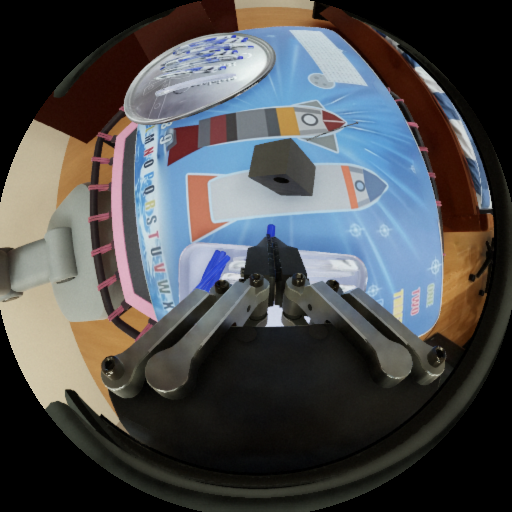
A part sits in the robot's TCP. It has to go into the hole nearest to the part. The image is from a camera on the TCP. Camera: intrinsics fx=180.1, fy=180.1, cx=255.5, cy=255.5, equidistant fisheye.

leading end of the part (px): x=271, y=224
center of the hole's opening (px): x=281, y=180
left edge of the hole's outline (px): x=273, y=179
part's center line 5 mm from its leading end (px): x=271, y=231
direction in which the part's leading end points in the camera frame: [0.08, -0.99, -0.09]
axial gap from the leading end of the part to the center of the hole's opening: 35.7 mm
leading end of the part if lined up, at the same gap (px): x=273, y=225
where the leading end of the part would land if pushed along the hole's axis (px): x=279, y=179
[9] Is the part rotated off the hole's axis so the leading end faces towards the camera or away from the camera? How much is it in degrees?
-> Can't tell exactly from this view: somewhere between 5° towards and 23° away. I'd look again from closer, or from another side.
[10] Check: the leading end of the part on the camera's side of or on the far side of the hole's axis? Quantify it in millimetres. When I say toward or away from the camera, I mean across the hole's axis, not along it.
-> Hard to tell from this view: somewhere between 7.0 mm to the camera's side and 3.0 mm to the far side. A closer look or another angle would help.
